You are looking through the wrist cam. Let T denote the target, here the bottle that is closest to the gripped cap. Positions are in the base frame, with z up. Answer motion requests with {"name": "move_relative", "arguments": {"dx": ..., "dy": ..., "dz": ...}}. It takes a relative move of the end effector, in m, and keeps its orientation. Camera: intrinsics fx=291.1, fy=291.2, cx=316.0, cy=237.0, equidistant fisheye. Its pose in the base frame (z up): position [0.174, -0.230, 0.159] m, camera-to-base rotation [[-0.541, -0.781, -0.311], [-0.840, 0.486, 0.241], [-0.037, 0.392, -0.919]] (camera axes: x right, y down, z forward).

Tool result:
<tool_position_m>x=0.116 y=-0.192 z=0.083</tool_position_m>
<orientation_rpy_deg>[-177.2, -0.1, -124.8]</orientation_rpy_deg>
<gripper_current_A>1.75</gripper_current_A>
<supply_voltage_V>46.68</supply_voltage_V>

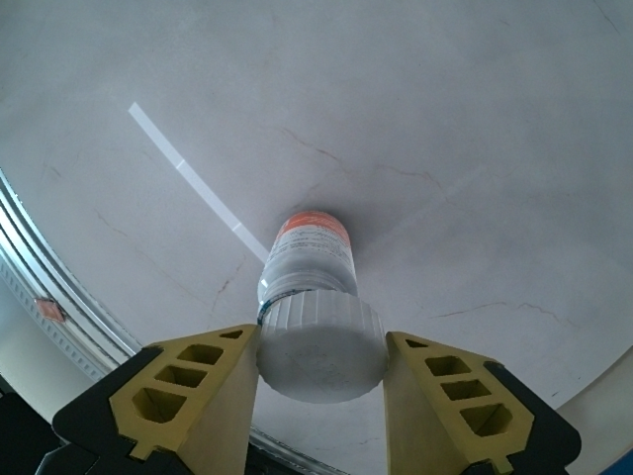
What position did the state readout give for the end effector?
x=0.116 y=-0.192 z=0.083
